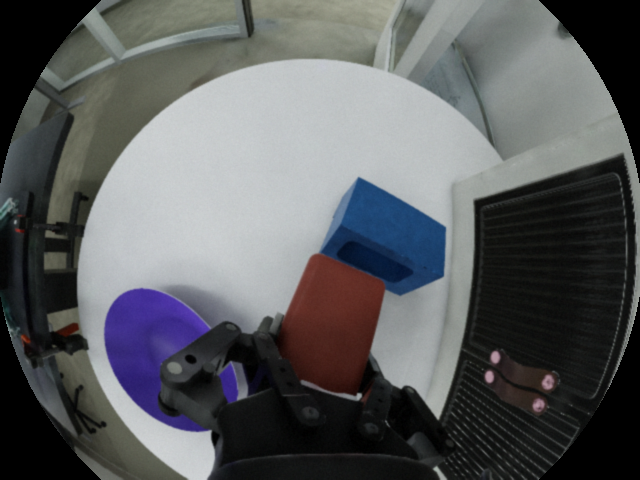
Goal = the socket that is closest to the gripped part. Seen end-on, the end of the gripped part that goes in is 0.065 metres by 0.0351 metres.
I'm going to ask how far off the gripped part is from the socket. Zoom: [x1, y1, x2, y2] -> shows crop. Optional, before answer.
[210, 170, 460, 420]
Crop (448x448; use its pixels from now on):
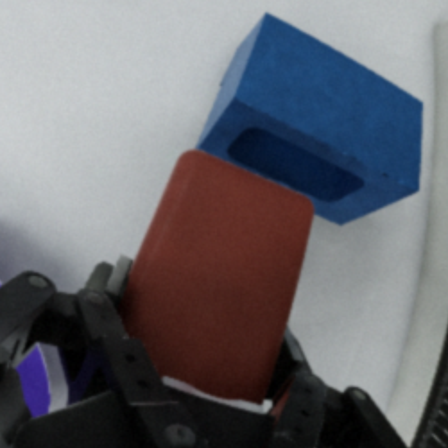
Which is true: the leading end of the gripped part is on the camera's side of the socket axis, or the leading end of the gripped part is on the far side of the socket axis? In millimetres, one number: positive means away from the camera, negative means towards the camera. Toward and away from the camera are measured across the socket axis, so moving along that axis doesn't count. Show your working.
Leading end at (243, 182), socket at (295, 168)
Gap along the axis ≈ 20.1 mm
Pushed straight in, it lands at (255, 146)
Its miss has a component of 10.3 px towards the camera
Scale that way ≈ 1.02 px/mm
Offset = 10.3 / 1.02 = 10.1 mm
So: -10.1
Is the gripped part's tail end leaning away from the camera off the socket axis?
no
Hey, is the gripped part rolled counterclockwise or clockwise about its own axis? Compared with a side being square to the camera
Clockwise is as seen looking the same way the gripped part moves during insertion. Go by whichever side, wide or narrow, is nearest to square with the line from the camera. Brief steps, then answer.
Across its leading end, its midline runs from (185, 157) to (299, 206)
Square to the camera, that would run from (183, 163) to (304, 201)
So it's rolled about 13° clockwise
So: clockwise
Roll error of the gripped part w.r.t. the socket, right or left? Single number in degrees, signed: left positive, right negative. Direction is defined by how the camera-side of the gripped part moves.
2
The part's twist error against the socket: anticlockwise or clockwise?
The twist error is anticlockwise.
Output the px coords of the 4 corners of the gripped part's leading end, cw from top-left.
(192, 143), (313, 196), (286, 215), (178, 169)
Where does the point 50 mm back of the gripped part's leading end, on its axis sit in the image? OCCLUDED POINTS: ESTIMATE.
(209, 285)
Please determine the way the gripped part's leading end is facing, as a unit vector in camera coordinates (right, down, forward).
[0.32, -0.78, 0.54]
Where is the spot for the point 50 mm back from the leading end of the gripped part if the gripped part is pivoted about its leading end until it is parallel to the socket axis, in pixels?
(207, 286)
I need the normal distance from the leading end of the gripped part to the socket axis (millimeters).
23.8 mm
